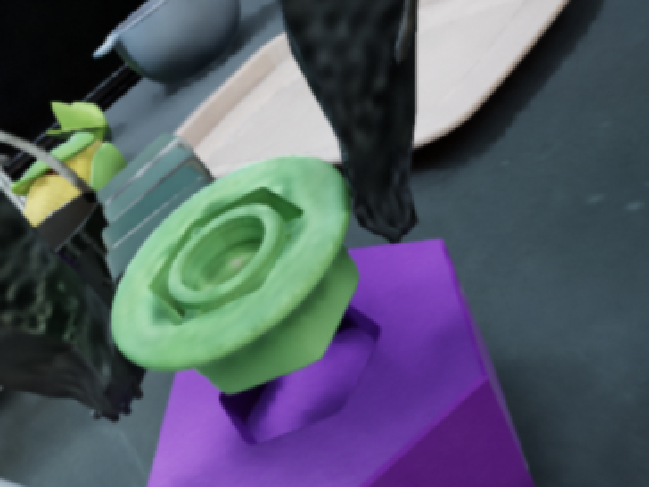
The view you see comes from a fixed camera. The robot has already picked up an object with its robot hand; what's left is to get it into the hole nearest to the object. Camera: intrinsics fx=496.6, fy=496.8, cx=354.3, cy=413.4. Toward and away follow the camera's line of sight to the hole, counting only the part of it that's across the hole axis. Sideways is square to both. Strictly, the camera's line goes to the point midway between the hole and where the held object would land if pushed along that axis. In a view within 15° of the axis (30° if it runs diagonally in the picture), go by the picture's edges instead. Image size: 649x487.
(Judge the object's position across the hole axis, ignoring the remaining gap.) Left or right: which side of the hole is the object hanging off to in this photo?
right
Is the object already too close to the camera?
Yes
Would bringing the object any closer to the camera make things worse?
Yes
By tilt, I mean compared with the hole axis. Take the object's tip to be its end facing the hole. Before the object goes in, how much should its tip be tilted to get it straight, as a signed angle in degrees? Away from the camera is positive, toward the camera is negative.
-5.8°
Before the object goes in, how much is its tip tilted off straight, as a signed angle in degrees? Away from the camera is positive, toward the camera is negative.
+5.8°
